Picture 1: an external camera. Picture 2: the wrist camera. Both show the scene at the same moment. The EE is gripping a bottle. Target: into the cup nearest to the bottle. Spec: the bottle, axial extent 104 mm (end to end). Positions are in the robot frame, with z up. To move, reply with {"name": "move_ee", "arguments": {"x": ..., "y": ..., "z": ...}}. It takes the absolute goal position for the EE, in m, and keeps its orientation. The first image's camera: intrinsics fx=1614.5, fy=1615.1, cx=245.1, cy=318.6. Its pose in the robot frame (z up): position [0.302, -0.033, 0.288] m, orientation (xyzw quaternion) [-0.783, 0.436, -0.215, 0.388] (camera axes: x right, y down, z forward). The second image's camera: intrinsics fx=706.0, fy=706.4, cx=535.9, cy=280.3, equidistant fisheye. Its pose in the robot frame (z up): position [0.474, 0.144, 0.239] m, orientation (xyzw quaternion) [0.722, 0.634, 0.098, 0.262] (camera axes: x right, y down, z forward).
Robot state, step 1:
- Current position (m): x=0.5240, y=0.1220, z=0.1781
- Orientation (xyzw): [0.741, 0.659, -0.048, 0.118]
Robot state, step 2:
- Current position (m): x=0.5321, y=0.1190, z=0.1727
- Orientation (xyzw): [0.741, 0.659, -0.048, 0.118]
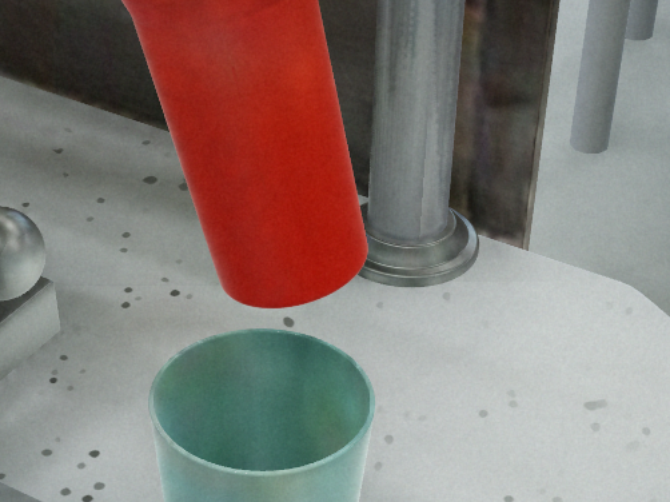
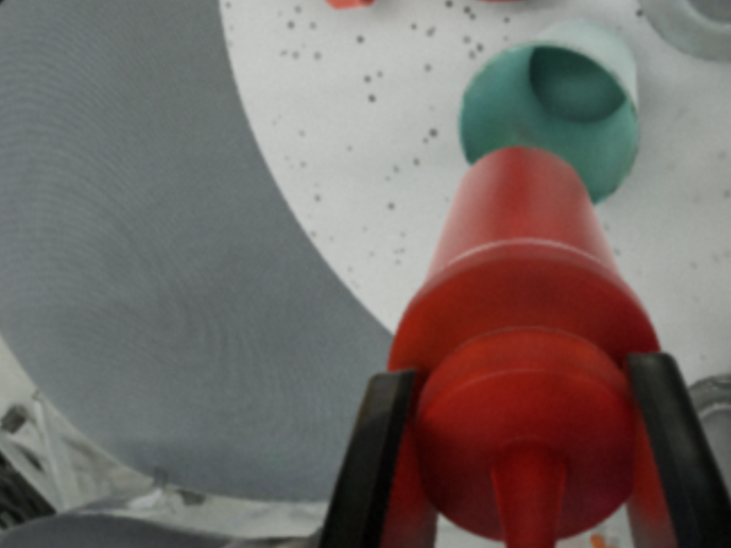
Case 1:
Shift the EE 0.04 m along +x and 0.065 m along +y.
{"name": "move_ee", "arguments": {"x": 0.5721, "y": 0.1840, "z": 0.1727}}
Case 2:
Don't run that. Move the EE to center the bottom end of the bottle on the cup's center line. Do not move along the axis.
{"name": "move_ee", "arguments": {"x": 0.5231, "y": 0.1213, "z": 0.1727}}
